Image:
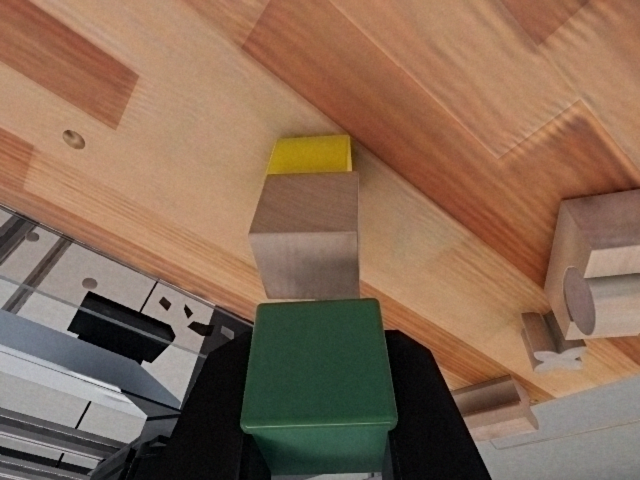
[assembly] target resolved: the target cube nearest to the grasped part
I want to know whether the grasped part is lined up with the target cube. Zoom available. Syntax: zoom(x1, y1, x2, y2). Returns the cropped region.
zoom(130, 110, 500, 480)
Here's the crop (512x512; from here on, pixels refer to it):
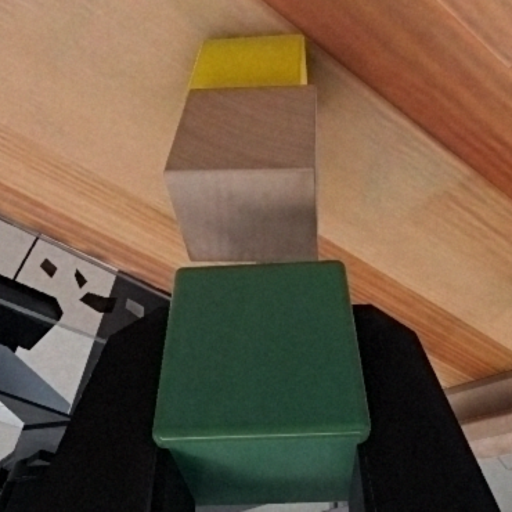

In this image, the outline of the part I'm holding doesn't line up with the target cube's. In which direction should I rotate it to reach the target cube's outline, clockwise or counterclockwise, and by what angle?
Counterclockwise, 2°.

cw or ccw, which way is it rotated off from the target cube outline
cw

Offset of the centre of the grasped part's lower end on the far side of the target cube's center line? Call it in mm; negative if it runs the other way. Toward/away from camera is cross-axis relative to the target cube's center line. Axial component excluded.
1.8

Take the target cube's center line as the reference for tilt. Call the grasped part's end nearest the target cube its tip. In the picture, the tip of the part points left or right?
left

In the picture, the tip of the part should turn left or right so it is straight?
right

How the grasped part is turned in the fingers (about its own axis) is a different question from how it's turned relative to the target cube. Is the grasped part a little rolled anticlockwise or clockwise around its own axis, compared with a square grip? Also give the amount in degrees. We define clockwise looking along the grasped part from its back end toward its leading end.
0 degrees

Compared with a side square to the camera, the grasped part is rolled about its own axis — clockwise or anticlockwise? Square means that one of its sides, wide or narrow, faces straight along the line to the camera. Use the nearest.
Anticlockwise

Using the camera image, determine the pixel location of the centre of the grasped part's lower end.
(264, 309)

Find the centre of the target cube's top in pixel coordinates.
(245, 222)

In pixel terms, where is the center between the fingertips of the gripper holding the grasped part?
(264, 341)

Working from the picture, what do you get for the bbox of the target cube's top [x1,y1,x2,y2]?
[161, 171, 318, 265]

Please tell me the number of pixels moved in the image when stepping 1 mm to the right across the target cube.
4.8

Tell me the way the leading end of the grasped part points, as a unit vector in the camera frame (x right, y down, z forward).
[-0.01, -0.68, 0.73]

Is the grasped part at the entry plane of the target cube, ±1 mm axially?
No

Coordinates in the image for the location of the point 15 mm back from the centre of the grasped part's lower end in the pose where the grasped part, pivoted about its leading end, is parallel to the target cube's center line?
(257, 387)

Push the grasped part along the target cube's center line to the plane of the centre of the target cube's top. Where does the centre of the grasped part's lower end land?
(271, 231)

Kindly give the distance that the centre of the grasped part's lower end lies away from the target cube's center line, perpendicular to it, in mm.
5.9
